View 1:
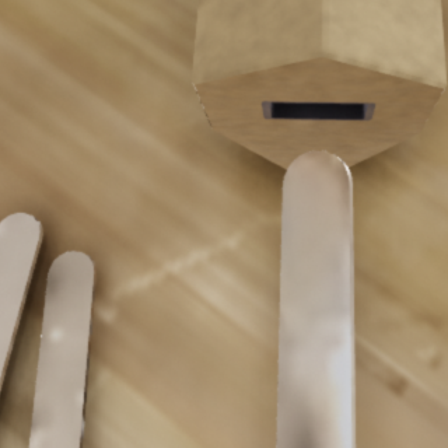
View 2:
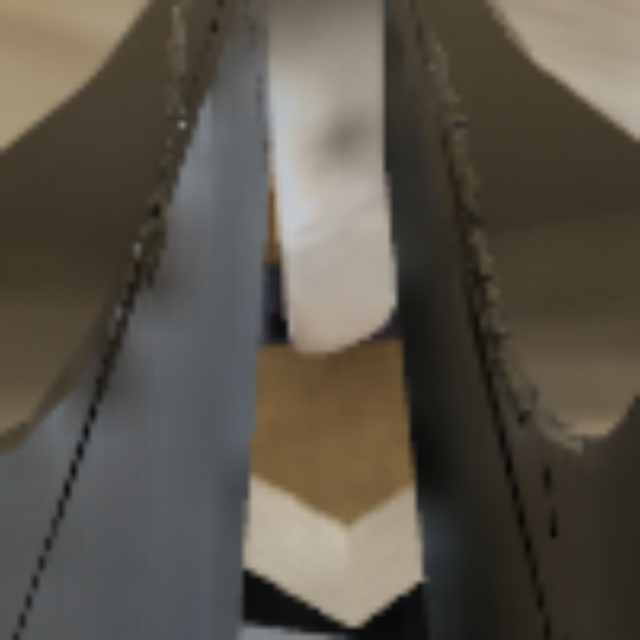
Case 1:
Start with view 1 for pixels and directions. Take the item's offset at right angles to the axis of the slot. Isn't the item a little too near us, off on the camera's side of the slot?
Yes
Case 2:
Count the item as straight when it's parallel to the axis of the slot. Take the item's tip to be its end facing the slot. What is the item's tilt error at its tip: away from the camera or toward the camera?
The tip is off by 2.9° toward the camera.
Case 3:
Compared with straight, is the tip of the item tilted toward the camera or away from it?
The tip is tilted 2.9° toward the camera.
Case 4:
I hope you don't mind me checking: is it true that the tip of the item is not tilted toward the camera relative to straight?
No
